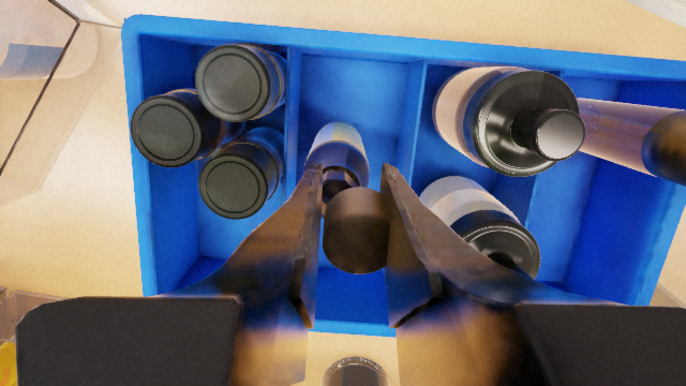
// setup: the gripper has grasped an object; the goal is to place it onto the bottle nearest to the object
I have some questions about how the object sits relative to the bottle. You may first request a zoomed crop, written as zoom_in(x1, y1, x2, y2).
zoom_in(300, 130, 440, 270)
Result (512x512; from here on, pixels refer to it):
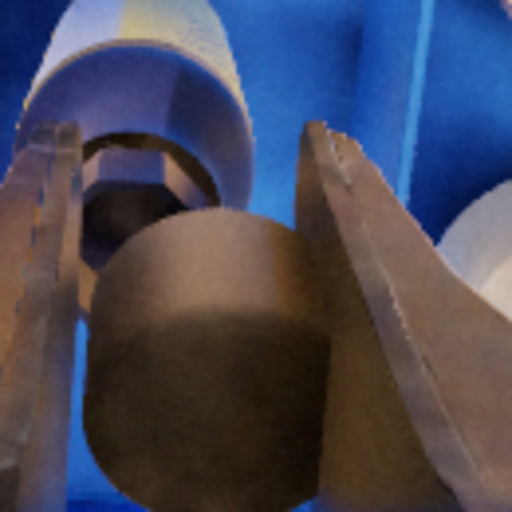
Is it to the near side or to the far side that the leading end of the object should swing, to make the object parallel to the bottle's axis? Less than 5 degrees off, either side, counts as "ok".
far side
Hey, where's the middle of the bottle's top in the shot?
(127, 258)
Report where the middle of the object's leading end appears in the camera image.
(215, 316)
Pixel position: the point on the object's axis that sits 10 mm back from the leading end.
(219, 371)
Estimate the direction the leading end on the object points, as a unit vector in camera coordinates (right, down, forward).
[0.00, -0.50, 0.86]
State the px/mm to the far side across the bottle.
7.7
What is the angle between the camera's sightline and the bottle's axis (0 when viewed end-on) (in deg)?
19
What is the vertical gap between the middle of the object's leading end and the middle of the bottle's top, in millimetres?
23.7
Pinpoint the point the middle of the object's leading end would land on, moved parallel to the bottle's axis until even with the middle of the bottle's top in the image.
(208, 247)
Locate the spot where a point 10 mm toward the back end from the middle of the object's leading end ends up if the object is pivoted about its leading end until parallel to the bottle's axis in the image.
(219, 352)
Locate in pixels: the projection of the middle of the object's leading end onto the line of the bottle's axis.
(122, 328)
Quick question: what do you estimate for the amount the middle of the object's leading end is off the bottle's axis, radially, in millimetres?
10.0
